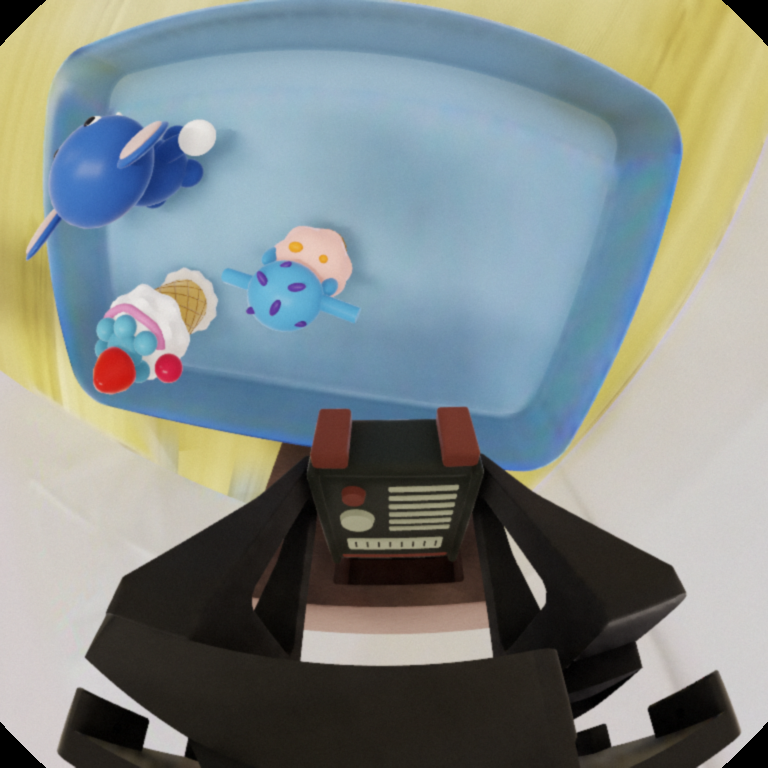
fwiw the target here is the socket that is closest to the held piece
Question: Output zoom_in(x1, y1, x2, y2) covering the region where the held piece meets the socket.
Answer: zoom_in(260, 310, 540, 590)
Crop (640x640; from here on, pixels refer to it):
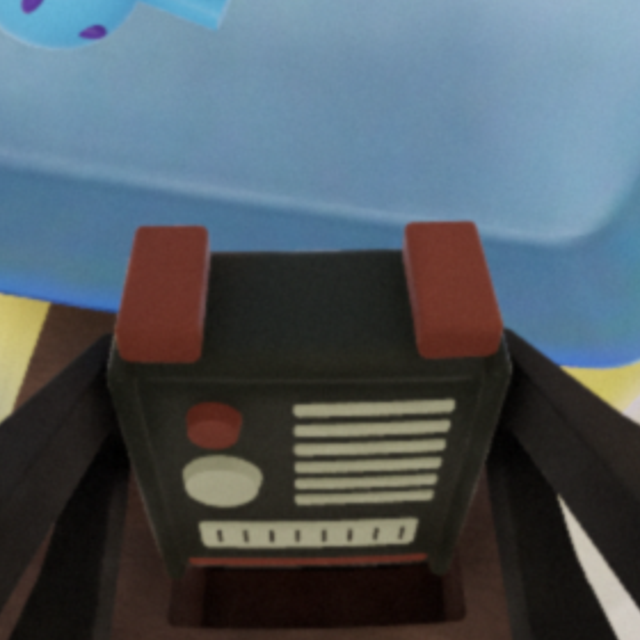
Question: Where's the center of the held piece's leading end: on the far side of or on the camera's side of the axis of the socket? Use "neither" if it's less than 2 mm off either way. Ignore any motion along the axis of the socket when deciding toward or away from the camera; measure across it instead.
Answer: Far side
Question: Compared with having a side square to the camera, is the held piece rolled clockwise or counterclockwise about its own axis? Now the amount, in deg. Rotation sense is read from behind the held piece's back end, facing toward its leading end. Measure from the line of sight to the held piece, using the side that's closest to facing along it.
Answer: 1.5° counterclockwise
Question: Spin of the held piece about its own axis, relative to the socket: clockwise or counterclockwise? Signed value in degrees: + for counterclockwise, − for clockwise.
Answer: 1.5
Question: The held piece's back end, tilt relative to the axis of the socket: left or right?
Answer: Right
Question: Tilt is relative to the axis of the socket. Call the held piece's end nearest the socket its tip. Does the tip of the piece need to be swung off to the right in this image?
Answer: Yes.
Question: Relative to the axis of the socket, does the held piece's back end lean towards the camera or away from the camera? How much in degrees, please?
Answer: 4.1° towards
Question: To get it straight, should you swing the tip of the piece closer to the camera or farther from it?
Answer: closer
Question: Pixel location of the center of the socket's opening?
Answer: (316, 559)
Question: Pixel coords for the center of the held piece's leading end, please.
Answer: (306, 523)
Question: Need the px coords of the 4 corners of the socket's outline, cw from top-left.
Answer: (183, 498), (450, 490), (467, 620), (166, 626)
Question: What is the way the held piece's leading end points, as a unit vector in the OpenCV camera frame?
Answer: [0.02, 0.80, 0.59]
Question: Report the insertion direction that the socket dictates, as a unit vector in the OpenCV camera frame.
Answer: [0.08, 0.84, 0.54]
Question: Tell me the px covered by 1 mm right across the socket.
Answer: 5.5
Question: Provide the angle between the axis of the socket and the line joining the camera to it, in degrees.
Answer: 29.7
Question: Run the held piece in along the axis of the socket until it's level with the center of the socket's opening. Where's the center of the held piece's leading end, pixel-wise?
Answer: (307, 534)
